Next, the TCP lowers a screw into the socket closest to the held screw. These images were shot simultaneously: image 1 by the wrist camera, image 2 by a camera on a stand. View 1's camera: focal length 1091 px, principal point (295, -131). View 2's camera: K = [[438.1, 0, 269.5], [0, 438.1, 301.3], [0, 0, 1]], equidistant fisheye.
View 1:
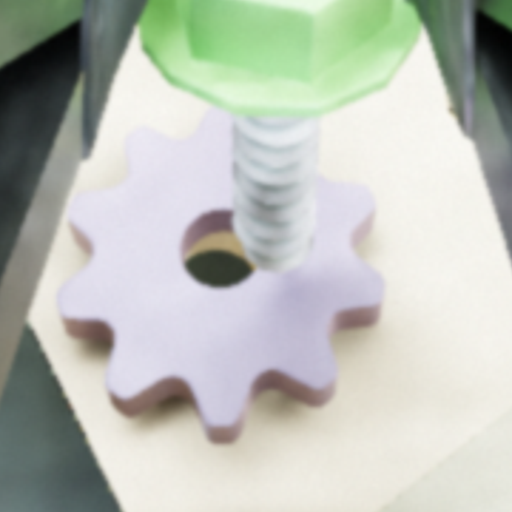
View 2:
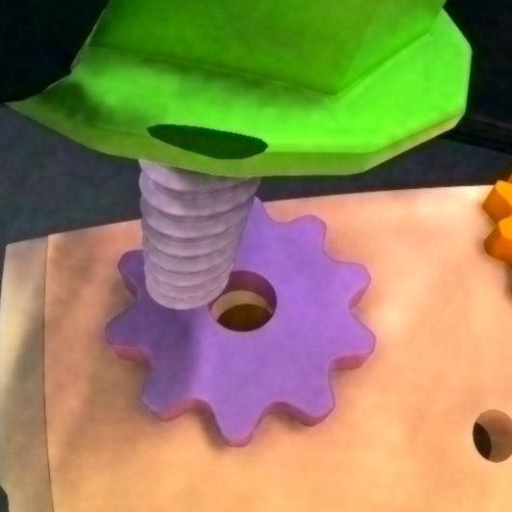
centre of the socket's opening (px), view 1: (221, 247)
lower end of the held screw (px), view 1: (276, 240)
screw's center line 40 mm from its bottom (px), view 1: (282, 50)
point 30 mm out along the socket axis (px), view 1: (213, 153)
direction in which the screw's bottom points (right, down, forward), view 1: [-0.03, 0.80, 0.60]
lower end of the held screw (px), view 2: (182, 281)
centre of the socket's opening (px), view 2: (242, 299)
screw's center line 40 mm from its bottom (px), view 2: (210, 64)
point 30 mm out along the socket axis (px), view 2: (248, 195)
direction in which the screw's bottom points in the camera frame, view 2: [-0.22, 0.39, 0.90]
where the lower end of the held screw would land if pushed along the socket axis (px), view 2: (190, 326)
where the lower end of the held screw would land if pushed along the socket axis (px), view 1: (276, 287)
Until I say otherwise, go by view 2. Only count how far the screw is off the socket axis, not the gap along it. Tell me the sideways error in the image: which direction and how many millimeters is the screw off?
Left, 10.1 mm
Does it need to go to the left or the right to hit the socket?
right
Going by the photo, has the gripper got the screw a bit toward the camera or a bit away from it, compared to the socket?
A bit toward the camera, 4.9 mm.
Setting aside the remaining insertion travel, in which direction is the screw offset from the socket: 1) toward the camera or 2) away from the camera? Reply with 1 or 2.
1
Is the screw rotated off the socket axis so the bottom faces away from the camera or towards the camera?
away
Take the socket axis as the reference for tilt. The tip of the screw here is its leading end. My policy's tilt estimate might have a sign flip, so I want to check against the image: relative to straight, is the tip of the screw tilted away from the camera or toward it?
The tip is tilted away from the camera.
